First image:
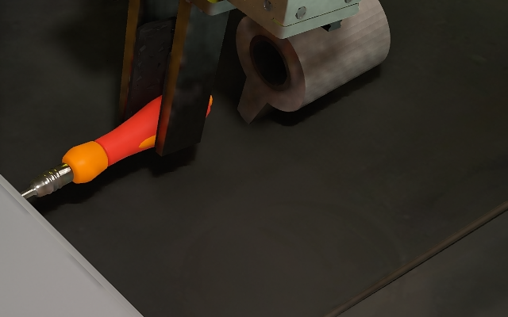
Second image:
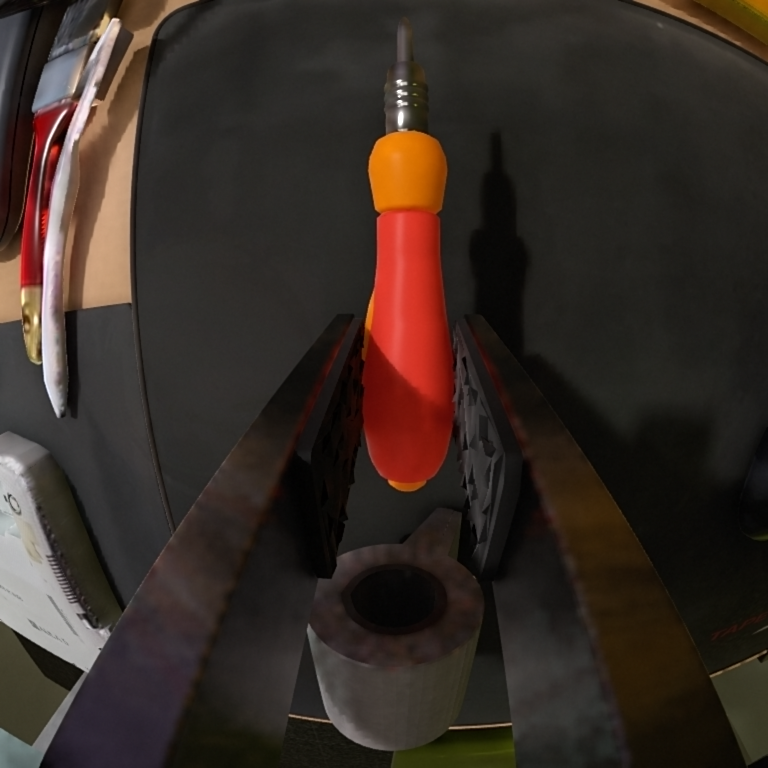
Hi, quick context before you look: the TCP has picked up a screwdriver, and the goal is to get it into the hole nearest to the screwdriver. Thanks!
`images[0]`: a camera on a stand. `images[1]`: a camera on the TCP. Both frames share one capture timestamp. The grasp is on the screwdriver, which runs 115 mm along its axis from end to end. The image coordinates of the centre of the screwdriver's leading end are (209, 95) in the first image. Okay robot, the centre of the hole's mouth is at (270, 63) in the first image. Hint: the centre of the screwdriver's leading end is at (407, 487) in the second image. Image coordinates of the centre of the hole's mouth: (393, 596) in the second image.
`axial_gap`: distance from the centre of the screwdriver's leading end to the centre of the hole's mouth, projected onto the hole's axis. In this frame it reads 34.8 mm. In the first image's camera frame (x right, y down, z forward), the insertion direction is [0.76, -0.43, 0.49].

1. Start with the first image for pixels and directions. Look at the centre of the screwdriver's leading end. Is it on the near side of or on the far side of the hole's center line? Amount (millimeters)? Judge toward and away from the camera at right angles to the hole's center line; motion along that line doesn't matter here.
far side, 4.2 mm
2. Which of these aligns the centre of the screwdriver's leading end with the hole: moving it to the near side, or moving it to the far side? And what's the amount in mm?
near side, 4.2 mm
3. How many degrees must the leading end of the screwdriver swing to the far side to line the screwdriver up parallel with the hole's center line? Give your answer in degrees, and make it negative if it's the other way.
0
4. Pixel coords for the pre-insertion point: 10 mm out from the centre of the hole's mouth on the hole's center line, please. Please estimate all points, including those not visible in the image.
(253, 72)
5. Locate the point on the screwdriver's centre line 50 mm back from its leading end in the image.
(123, 141)
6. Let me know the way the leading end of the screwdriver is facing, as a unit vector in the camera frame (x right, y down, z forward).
[0.76, -0.44, 0.48]
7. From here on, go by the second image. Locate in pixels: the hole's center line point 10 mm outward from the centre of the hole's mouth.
(393, 570)
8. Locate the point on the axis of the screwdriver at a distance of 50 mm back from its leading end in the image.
(408, 273)
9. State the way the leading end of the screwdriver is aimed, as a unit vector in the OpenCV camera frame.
[0.01, 0.97, 0.25]
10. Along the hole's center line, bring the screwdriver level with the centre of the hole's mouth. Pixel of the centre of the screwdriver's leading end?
(404, 589)
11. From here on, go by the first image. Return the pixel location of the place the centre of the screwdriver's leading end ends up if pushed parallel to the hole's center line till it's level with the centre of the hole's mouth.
(265, 65)
